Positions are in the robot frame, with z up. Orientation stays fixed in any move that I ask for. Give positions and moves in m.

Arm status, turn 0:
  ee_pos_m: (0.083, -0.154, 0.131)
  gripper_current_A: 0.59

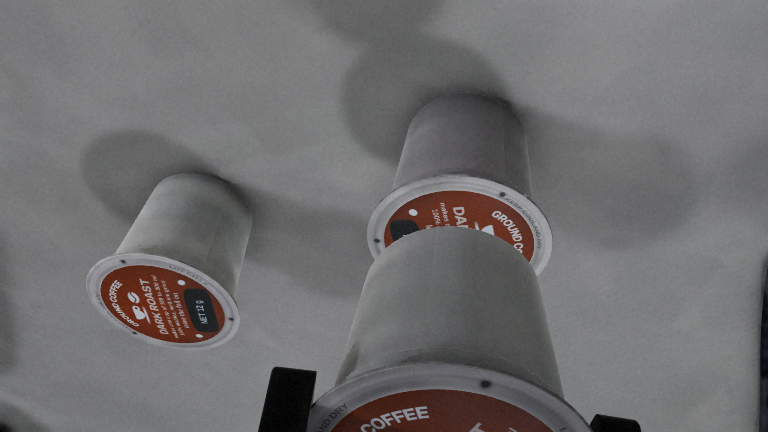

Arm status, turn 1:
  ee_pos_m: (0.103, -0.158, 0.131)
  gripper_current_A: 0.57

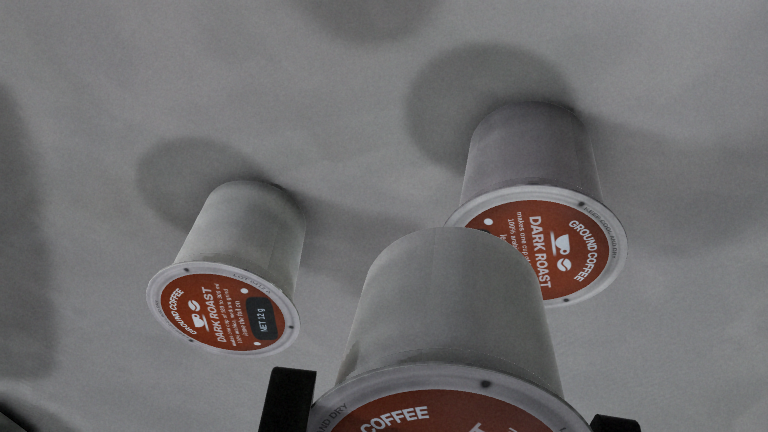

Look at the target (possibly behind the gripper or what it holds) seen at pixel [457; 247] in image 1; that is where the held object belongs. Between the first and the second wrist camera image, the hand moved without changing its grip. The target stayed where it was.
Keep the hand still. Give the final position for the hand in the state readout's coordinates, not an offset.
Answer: (0.103, -0.158, 0.131)

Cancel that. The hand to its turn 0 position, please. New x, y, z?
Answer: (0.083, -0.154, 0.131)
